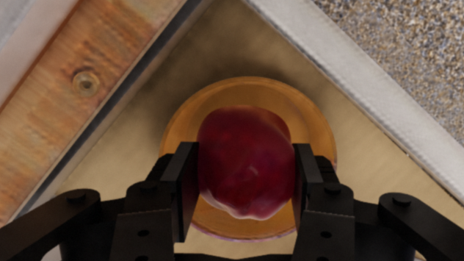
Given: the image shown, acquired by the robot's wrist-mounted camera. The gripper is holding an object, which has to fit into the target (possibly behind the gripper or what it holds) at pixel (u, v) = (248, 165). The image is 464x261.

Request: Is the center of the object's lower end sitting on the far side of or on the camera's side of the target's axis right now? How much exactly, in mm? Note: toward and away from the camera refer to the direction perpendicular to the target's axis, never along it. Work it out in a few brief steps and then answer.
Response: Leading end at [242, 146], target at [248, 165]
Gap along the axis ≈ 5.9 mm
Pushed straight in, it lands at [242, 142]
Its miss has a component of 23.8 px towards the camera
Scale that way ≈ 2.05 px/mm
Offset = 23.8 / 2.05 = 11.6 mm
=> Camera's side, 11.6 mm
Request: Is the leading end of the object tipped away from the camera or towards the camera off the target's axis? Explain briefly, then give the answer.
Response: If it were straight, the object would be seen about 20° from end-on
It's seen about 26° from end-on
Its tail end leans 26 - 20 = 6° away from the camera, so its leading end points towards the camera
=> Towards
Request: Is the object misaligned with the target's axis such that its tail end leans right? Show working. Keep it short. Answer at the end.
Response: Leading end at [242, 146]
30 mm back along its center line: [251, 180]
If it were straight, that would be at [243, 174]
The difference has a component of 7.3 px right
At about 2.72 px/mm, that's 7.3 / 2.72 = 2.7 mm
Its tail end leans asin(2.7 / 30) = 5° that way, so its leading end points left
=> Yes
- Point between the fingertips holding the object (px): [245, 171]
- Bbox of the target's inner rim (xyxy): [163, 81, 332, 238]
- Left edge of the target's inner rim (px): [162, 170]
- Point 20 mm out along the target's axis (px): [250, 184]
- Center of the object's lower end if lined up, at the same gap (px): [249, 170]
